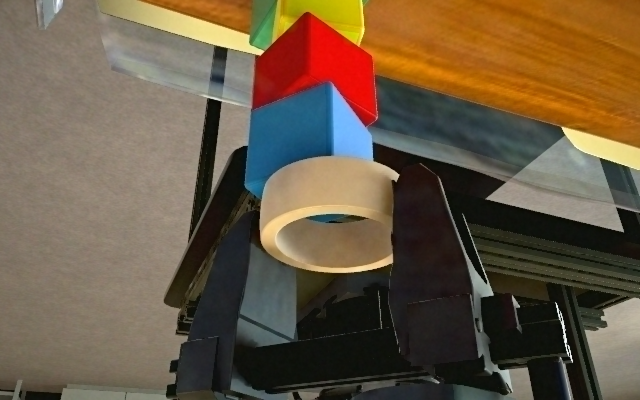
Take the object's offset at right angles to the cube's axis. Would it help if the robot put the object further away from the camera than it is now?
Yes
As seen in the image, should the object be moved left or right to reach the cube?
Left
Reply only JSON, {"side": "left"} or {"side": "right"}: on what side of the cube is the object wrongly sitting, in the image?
{"side": "right"}
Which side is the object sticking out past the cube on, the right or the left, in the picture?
right
